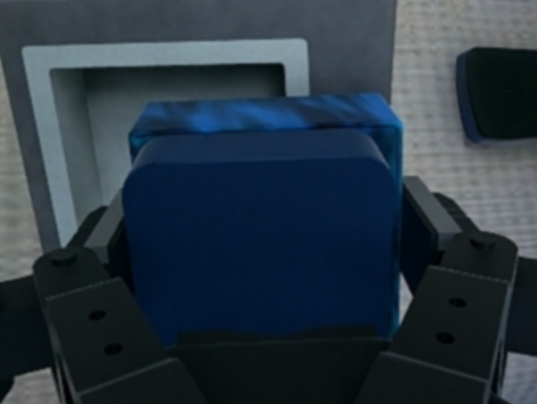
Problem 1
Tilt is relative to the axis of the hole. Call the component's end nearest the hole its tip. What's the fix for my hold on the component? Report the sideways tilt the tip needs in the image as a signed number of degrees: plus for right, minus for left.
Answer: 3°
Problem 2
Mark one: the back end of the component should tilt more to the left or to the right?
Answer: left
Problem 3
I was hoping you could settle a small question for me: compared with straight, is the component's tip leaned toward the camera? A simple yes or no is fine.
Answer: No
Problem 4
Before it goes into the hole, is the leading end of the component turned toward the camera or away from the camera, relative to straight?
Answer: away
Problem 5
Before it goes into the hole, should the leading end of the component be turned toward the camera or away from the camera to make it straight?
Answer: toward
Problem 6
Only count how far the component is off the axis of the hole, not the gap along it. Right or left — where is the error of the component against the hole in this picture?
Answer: Right
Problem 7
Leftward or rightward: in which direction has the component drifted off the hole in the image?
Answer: Rightward
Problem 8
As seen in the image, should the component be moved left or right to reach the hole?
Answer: Left
